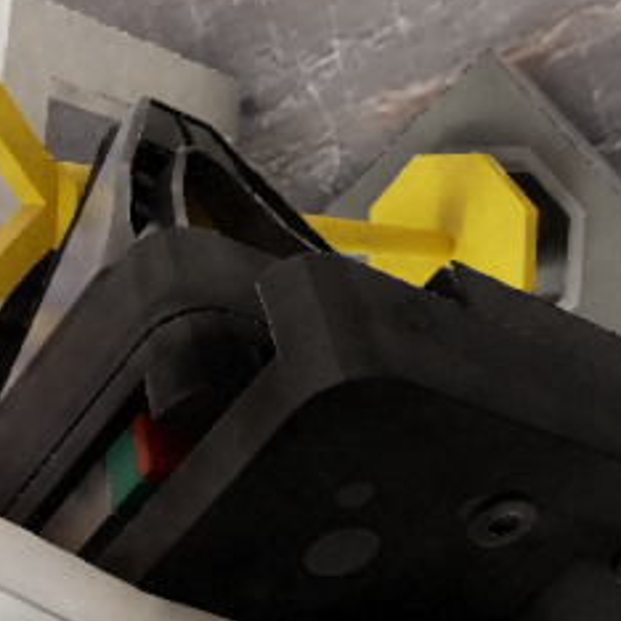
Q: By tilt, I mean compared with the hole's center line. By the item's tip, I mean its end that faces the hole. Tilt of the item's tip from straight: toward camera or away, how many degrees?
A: Toward, 7.0°
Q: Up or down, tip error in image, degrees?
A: Up 5.2°
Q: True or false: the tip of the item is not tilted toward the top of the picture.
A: False
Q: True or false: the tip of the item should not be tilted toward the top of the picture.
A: True
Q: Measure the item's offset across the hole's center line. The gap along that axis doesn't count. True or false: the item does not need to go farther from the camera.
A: True
